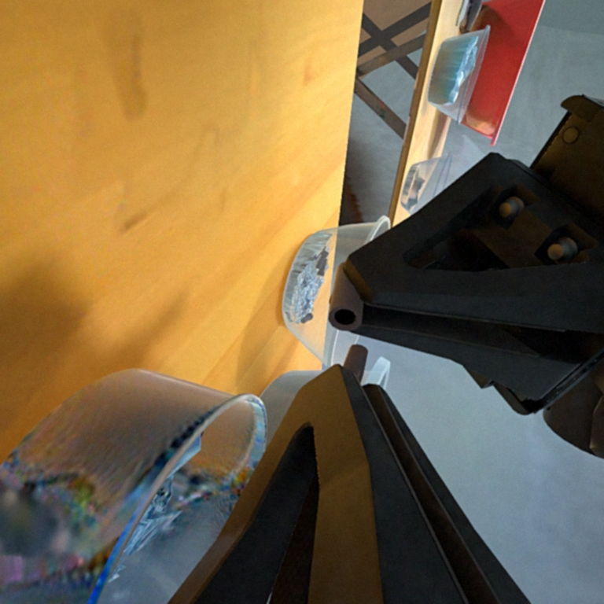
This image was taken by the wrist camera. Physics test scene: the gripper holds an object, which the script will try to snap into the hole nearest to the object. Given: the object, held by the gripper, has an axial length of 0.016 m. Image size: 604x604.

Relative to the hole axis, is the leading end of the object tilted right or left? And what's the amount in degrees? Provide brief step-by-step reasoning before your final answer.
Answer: Leading end at [358, 350]
10 mm back along its center line: [348, 384]
If it were straight, that would be at [355, 382]
The difference has a component of 6.5 px left
At about 4.54 px/mm, that's 6.5 / 4.54 = 1.4 mm
Its tail end leans asin(1.4 / 10) = 8° that way, so its leading end points right
=> Right, 8 deg
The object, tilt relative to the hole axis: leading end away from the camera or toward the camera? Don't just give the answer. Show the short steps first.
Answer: Leading end at [358, 350]
10 mm back along its center line: [348, 384]
If it were straight, that would be at [355, 382]
The difference has a component of 4.3 px away from the camera
At about 2.98 px/mm, that's 4.3 / 2.98 = 1.4 mm
Its tail end leans asin(1.4 / 10) = 8° that way, so its leading end points toward the camera
=> Toward
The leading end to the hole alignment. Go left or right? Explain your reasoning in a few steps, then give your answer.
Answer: Leading end at [358, 350], hole at [344, 318]
Gap along the axis ≈ 7.2 mm
Pushed straight in, it lands at [360, 330]
Its miss has a component of 17.3 px right
Scale that way ≈ 4.03 px/mm
Offset = 17.3 / 4.03 = 4.3 mm
=> Left
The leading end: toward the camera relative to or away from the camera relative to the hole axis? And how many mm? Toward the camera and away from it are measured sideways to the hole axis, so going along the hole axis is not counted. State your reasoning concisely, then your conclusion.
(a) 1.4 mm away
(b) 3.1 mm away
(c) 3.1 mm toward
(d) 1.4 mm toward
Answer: Leading end at [358, 350], hole at [344, 318]
Gap along the axis ≈ 7.2 mm
Pushed straight in, it lands at [360, 330]
Its miss has a component of 9.2 px away from the camera
Scale that way ≈ 2.99 px/mm
Offset = 9.2 / 2.99 = 3.1 mm
=> b
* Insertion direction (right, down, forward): [0.17, -0.62, 0.77]
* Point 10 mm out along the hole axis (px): [340, 346]
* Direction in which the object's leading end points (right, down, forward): [0.31, -0.70, 0.64]
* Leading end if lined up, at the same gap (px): [342, 338]
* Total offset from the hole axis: 5.3 mm
